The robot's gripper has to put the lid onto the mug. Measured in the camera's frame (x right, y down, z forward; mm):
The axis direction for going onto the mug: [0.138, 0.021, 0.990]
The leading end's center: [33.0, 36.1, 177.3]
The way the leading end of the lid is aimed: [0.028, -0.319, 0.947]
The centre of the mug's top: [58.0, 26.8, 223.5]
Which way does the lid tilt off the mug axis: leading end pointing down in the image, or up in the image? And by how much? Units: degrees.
Up, 20°

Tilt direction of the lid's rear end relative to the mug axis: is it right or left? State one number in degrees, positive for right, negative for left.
6

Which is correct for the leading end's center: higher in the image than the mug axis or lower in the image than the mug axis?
Lower

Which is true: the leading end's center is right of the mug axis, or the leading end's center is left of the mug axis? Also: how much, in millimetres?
Left, 18 mm
